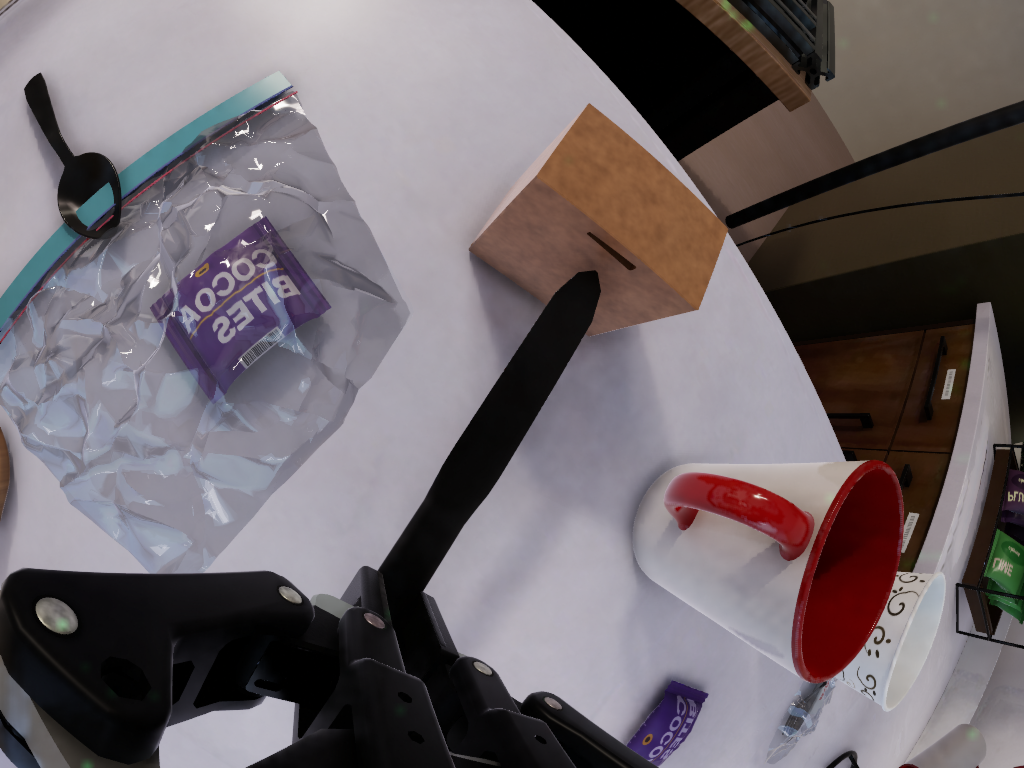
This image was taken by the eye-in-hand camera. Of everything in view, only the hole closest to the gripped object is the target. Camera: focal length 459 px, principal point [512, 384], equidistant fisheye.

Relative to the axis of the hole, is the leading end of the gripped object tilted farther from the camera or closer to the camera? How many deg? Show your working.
If it were straight, the gripped object would be seen about 60° from end-on
It's seen about 61° from end-on
Its tail end leans 61 - 60 = 1° farther from the camera, so its leading end points closer to the camera
Answer: Closer, 1°

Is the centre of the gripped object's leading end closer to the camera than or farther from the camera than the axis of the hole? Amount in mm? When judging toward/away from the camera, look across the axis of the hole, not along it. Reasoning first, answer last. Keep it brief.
Leading end at [596, 271], hole at [610, 251]
Gap along the axis ≈ 3.1 mm
Pushed straight in, it lands at [600, 264]
Its miss has a component of 16.1 px farther from the camera
Scale that way ≈ 1.58 px/mm
Offset = 16.1 / 1.58 = 10.2 mm
Answer: Farther, 10.2 mm

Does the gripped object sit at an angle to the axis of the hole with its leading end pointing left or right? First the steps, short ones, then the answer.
Leading end at [596, 271]
50 mm back along its center line: [517, 395]
If it were straight, that would be at [526, 400]
The difference has a component of 10.2 px left
At about 3.32 px/mm, that's 10.2 / 3.32 = 3.1 mm
Its tail end leans asin(3.1 / 50) = 4° that way, so its leading end points right
Answer: Right

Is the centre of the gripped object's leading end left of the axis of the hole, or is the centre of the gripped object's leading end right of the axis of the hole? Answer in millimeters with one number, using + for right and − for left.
-1.1
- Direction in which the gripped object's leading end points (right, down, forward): [0.53, -0.82, 0.20]
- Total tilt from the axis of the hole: 4°
